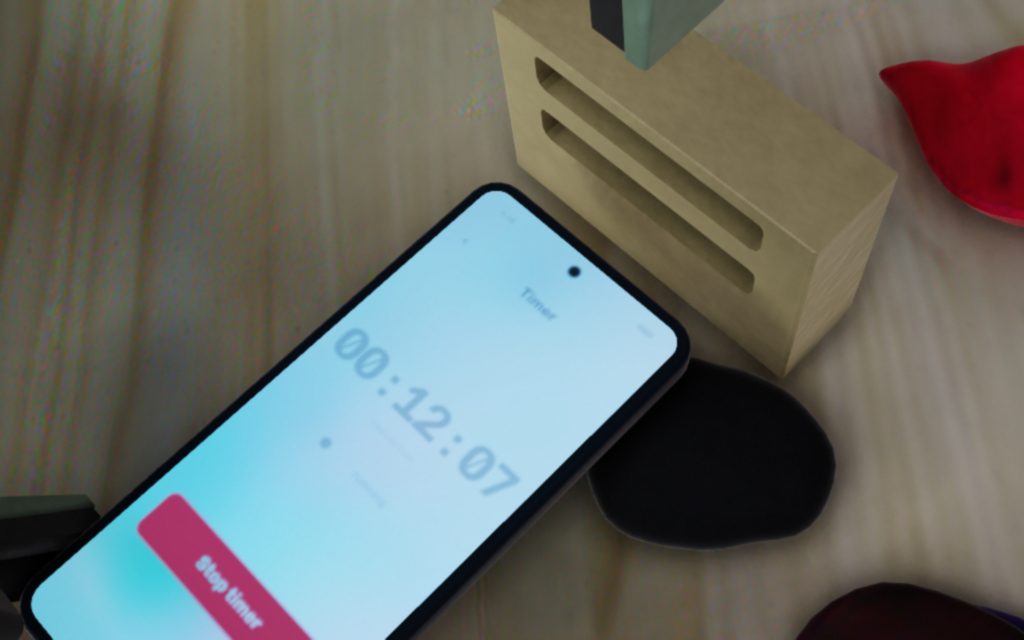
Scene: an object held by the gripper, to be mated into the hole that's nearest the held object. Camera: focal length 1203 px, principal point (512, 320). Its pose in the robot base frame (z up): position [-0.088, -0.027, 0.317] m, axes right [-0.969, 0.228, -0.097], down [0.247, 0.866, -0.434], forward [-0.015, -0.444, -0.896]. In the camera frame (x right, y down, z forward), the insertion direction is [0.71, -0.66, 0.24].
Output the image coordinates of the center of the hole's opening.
(643, 200)
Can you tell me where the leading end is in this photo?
(597, 260)
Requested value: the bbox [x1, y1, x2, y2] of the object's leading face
[506, 176, 694, 347]
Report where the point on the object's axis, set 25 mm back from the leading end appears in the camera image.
(530, 322)
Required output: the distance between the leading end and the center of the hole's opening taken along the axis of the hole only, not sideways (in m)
0.0215 m
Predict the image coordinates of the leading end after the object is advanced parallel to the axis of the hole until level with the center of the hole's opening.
(652, 208)
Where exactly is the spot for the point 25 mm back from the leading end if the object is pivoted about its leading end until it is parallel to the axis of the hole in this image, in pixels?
(529, 323)
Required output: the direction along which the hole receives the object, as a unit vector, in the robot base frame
[-0.86, -0.52, 0.00]
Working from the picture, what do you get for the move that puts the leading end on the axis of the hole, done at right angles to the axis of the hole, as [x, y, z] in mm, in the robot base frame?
[1.9, -3.1, 0.2]
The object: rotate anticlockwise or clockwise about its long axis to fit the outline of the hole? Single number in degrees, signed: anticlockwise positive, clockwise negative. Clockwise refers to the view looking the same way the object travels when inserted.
+1
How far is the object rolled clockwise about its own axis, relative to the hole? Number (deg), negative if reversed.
+1
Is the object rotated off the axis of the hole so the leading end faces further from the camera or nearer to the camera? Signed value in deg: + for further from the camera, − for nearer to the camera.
+1
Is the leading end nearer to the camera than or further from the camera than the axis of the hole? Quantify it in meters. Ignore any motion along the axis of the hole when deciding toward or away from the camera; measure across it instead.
nearer, 0.0012 m
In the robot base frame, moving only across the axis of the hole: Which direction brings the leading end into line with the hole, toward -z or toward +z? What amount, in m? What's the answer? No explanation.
+z, 0.0002 m
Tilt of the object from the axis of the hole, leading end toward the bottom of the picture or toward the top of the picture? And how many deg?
0 degrees
